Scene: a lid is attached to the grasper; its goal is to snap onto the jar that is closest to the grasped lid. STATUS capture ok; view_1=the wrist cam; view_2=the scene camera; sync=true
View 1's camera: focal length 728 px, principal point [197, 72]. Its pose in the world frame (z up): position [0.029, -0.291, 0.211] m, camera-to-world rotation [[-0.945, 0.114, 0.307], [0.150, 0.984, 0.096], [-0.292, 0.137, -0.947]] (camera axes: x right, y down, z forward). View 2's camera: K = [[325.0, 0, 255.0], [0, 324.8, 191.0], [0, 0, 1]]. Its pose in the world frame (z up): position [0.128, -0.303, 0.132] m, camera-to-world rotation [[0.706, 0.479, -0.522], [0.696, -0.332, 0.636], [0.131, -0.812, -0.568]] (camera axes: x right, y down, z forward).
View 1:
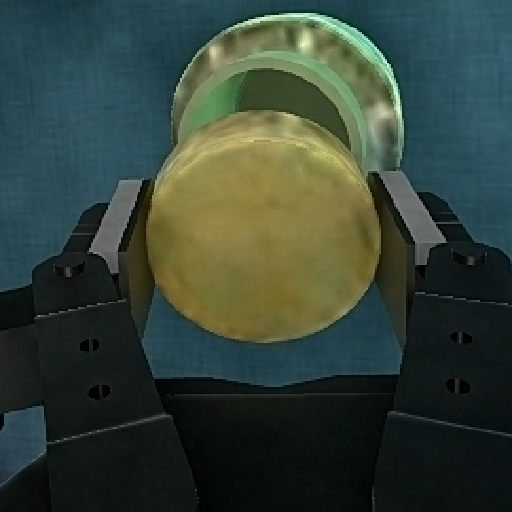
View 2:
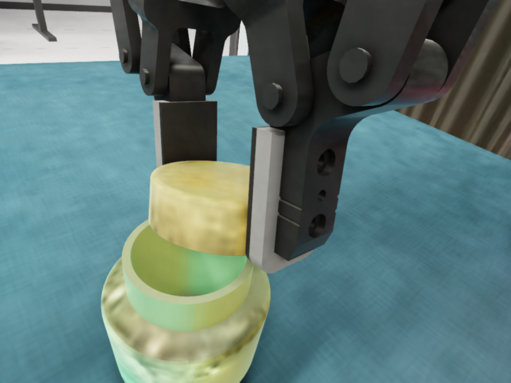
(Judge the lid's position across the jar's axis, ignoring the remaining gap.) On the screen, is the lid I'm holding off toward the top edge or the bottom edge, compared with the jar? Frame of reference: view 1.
bottom

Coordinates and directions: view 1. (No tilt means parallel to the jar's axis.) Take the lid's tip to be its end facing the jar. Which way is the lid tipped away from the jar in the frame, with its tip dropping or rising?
rising

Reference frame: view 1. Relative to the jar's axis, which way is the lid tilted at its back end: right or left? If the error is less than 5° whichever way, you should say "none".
right

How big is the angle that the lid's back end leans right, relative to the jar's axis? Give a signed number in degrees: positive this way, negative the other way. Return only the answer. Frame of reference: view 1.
13

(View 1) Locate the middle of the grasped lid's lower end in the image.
[260, 209]

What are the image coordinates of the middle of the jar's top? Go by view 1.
[266, 150]

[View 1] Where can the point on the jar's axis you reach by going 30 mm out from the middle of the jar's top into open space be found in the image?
[234, 188]

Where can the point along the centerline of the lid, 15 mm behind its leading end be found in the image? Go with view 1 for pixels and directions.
[262, 248]

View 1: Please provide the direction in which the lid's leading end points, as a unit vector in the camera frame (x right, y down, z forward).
[0.06, -0.33, 0.94]

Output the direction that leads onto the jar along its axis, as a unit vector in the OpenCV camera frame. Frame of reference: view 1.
[0.29, -0.14, 0.95]

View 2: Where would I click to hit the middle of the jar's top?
[191, 248]

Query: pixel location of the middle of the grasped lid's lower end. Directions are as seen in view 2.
[222, 220]

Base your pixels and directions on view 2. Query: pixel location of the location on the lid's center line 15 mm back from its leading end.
[227, 177]

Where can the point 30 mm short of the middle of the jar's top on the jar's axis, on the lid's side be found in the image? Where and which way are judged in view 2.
[193, 170]

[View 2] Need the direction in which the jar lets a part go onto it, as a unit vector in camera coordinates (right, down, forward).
[-0.13, 0.81, 0.57]

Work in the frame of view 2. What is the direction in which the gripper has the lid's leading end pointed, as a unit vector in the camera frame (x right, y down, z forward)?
[-0.14, 0.95, 0.29]

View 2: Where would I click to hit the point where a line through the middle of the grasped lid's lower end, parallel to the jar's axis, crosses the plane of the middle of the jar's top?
[221, 236]

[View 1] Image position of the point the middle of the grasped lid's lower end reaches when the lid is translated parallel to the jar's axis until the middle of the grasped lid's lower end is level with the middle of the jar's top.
[266, 199]

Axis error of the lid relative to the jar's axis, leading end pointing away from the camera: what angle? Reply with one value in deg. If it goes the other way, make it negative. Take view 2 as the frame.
-17

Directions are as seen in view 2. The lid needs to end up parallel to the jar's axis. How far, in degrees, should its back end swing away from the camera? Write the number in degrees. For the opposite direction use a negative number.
-17
